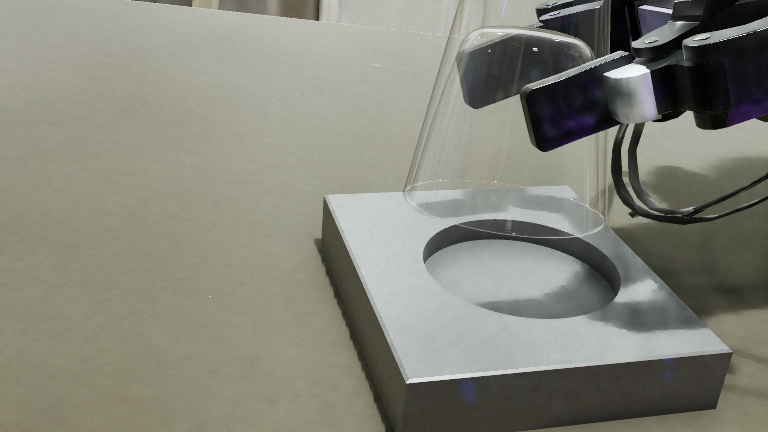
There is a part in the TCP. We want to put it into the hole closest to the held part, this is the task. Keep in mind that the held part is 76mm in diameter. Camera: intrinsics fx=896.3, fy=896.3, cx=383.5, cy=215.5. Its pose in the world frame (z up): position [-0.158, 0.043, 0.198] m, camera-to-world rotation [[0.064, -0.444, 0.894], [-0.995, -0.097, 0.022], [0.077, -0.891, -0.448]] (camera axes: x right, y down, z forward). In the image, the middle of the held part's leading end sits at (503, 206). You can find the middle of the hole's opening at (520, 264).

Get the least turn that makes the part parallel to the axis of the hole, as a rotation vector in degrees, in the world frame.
[-1, -11, 0]
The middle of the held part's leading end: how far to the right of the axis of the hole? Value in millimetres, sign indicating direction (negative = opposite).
-10.1
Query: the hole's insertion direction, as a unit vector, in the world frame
[0.00, 0.00, -1.00]
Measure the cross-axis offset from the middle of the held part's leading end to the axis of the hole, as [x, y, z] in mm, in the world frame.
[9.6, -11.5, 0.0]
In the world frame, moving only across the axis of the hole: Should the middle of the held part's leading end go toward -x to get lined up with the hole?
No
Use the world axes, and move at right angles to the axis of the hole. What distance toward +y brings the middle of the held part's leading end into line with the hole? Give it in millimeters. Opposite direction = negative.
-11.5
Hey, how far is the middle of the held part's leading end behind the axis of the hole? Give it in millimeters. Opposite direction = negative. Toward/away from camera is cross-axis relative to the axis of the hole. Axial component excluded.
-11.1
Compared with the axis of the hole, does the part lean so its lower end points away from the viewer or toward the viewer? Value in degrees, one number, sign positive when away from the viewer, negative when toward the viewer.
-10.7
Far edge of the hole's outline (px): (526, 221)
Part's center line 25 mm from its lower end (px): (513, 140)
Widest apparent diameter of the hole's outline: 200 px
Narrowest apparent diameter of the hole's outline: 95 px
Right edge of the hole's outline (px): (621, 280)
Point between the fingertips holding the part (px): (475, 106)
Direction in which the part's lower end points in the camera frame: [-0.11, 0.95, 0.28]
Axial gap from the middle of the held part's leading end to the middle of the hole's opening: 29.1 mm
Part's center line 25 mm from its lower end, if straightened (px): (512, 144)
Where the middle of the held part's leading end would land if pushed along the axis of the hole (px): (493, 273)
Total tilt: 10.7°
